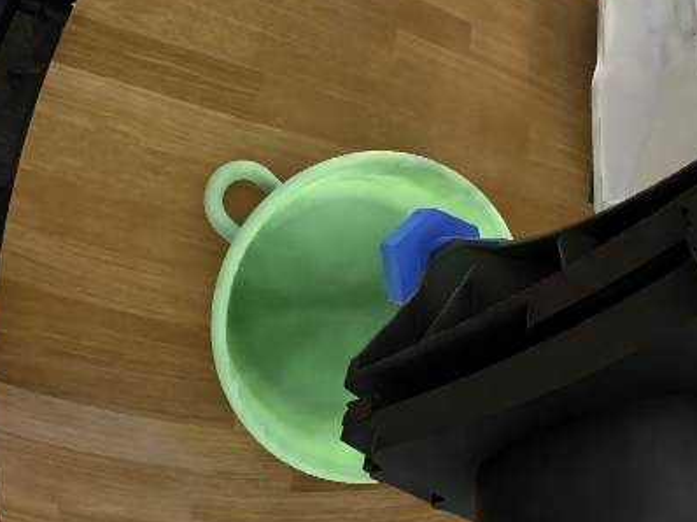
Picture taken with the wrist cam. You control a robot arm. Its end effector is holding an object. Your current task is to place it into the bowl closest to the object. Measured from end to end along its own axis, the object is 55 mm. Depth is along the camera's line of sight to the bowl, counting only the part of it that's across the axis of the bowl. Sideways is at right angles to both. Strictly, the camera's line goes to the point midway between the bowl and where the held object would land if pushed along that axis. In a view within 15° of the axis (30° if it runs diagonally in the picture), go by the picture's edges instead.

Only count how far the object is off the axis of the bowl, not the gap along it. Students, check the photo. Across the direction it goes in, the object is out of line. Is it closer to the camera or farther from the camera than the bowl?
Farther

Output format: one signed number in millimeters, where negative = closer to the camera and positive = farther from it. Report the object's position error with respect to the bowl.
6.7

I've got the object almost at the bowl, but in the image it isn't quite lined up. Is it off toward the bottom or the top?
top

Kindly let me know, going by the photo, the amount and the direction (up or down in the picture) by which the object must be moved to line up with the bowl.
Down, 32.0 mm

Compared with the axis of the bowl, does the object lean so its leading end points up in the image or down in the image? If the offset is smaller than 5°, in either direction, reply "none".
none

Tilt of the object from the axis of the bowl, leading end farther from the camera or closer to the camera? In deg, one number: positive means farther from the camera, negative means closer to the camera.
-1
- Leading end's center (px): (425, 262)
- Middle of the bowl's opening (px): (393, 328)
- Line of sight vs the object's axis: 31°
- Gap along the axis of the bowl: 0.7 mm
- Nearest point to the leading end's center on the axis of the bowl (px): (394, 328)
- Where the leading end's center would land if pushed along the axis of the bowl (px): (425, 262)
